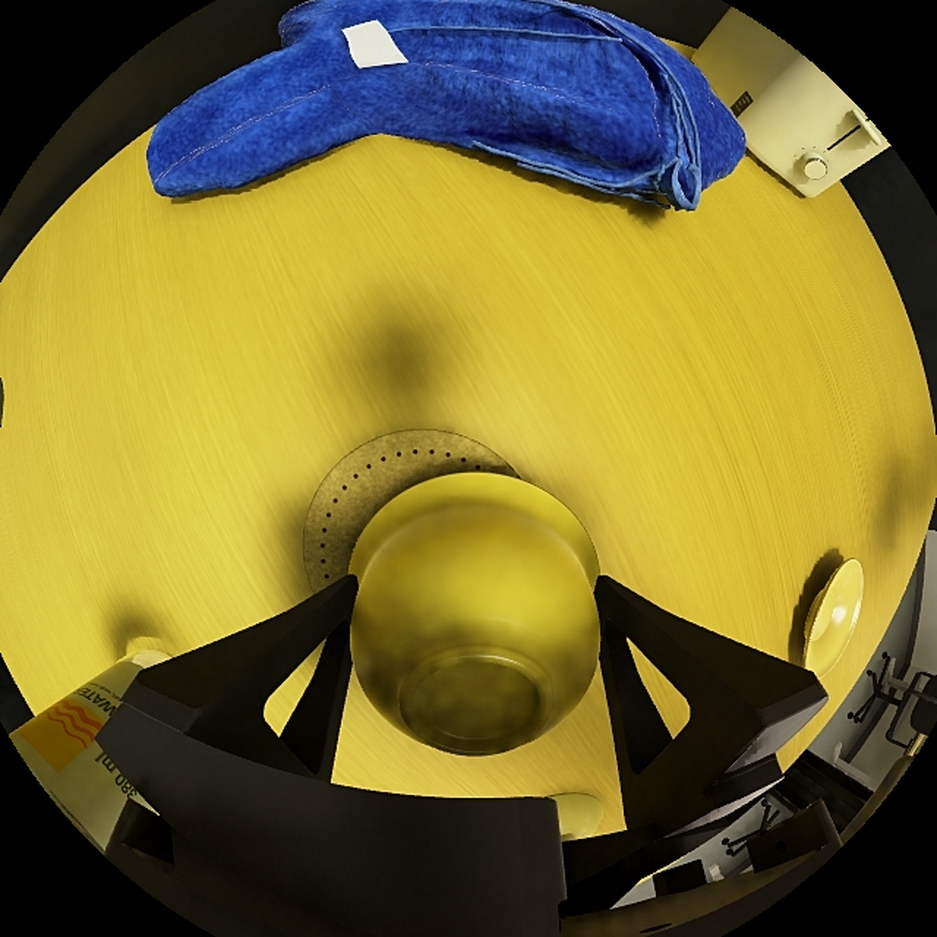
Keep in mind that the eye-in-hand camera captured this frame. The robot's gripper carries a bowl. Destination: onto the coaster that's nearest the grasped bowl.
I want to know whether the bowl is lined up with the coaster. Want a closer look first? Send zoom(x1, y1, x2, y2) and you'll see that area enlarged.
zoom(190, 350, 760, 920)
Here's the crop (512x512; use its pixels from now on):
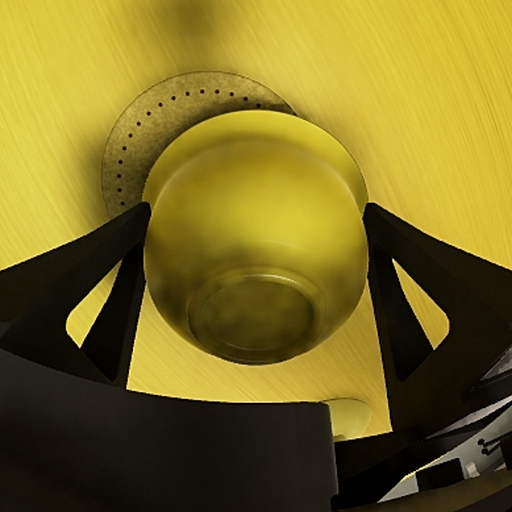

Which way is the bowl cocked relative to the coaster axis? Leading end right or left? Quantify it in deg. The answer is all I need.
Right, 9°

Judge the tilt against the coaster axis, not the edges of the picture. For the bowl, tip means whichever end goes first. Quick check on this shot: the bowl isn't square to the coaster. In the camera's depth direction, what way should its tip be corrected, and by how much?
Away from the camera, 5°

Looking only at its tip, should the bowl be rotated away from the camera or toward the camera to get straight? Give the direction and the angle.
Away from the camera, 5°

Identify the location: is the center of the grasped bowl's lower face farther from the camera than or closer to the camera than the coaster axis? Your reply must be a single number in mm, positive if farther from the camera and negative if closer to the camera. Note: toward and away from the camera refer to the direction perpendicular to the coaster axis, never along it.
16.9
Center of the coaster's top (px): (209, 184)
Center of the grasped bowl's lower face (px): (255, 224)
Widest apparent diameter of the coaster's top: 219 px
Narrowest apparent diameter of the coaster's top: 212 px
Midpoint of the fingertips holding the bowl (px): (257, 218)
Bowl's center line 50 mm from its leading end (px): (255, 307)
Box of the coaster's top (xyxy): [100, 70, 319, 284]
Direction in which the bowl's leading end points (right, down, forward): [0.02, -0.10, 0.99]
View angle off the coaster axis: 13°
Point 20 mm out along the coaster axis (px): (209, 196)

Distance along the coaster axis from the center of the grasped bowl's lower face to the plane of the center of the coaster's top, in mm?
Unclear from nearly end-on: about 11 to 26 mm. A look from the side would settle it.
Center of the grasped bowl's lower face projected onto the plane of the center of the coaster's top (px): (251, 214)
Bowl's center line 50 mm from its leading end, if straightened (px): (282, 289)
